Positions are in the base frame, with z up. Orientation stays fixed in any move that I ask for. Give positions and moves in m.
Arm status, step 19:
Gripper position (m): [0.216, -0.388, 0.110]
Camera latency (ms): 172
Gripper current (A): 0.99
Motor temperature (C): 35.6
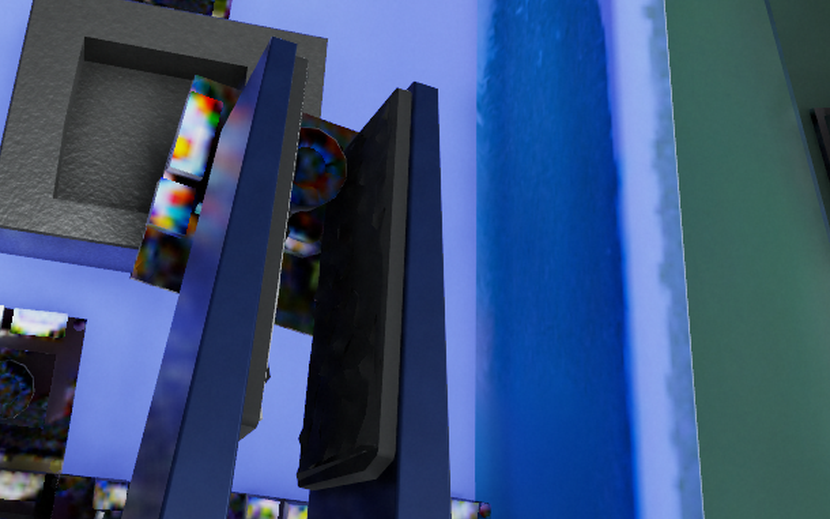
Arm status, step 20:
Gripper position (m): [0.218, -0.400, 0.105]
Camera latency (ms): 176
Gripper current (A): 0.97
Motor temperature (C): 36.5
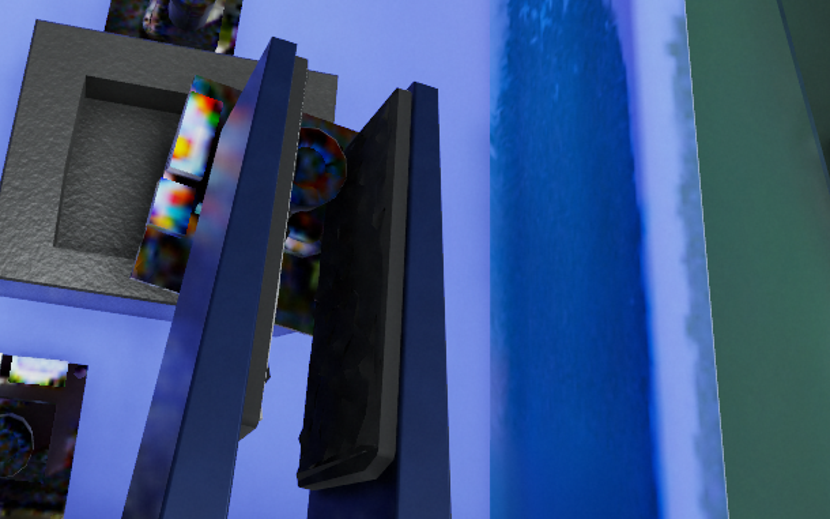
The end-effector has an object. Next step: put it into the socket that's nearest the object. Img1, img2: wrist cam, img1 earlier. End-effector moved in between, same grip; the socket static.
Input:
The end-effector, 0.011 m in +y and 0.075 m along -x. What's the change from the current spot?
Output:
[-0.075, 0.011, 0.000]

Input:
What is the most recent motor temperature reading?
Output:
36.5 C

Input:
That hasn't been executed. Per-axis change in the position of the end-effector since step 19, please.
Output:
[0.002, -0.012, -0.005]

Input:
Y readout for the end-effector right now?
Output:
-0.400 m
